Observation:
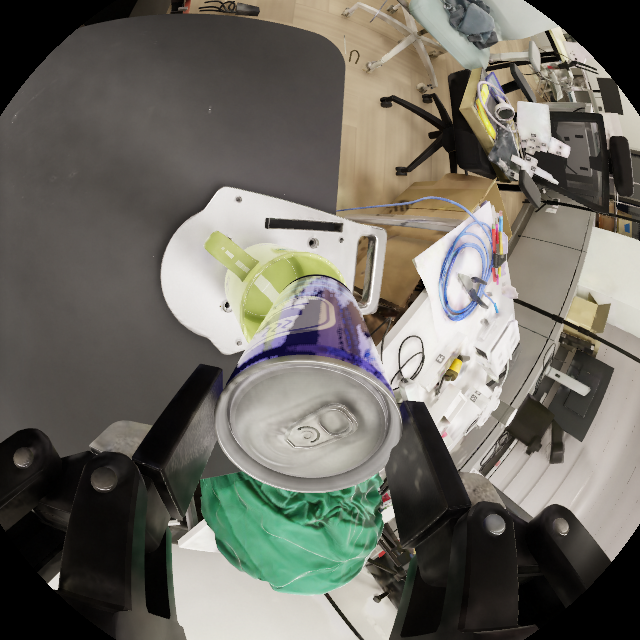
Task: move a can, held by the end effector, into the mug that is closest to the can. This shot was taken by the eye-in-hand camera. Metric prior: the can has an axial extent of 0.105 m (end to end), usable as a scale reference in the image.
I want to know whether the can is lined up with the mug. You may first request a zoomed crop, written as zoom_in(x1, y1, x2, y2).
zoom_in(190, 170, 580, 560)
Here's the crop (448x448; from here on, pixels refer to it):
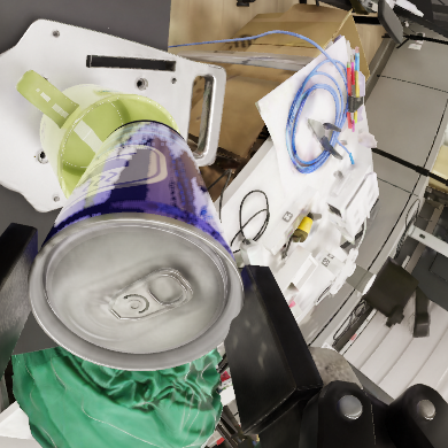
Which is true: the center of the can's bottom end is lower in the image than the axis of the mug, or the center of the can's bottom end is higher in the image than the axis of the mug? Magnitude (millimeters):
6.8 mm higher
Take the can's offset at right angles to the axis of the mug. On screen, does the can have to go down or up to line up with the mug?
Down
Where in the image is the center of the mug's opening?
x=125, y=162
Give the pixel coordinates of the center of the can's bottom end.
x=145, y=166
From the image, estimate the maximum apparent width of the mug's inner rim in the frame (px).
127
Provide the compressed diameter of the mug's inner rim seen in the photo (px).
110
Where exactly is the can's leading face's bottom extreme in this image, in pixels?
x=145, y=209
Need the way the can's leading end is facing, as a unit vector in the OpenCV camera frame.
[0.01, -0.34, 0.94]
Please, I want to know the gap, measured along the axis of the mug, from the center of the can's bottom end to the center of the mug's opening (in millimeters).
27.5
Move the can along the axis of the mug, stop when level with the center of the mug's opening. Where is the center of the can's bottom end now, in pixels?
x=125, y=152
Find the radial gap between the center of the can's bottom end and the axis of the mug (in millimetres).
6.8
